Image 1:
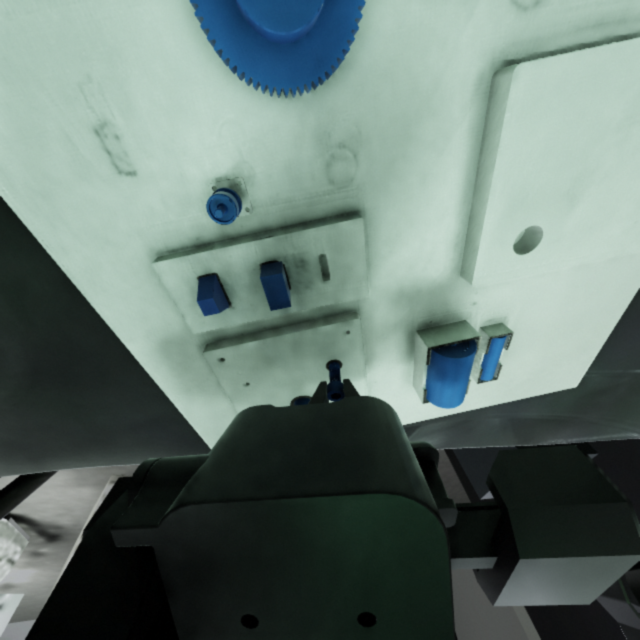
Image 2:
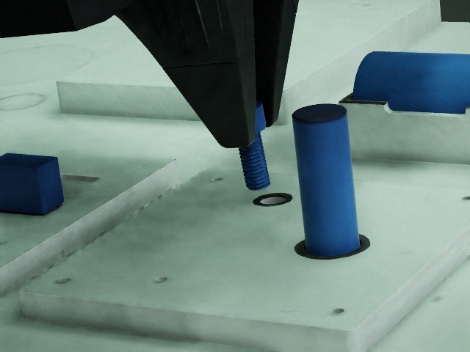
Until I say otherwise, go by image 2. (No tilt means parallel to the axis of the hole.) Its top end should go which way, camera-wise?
Away from the camera.
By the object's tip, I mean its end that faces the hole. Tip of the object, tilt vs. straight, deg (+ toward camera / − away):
-6°
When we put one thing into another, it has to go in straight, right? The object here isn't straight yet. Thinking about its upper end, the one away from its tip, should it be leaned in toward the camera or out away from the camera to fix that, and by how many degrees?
Out away from the camera, 6 degrees.
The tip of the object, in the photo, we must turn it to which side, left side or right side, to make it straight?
left
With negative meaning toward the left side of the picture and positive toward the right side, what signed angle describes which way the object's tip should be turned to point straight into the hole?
-4°
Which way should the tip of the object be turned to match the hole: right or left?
Left
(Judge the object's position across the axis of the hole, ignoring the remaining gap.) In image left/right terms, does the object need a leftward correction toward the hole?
No
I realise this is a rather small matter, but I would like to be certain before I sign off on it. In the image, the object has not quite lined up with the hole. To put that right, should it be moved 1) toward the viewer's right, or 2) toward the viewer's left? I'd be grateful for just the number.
1
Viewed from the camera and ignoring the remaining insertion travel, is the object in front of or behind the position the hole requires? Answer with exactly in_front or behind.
behind
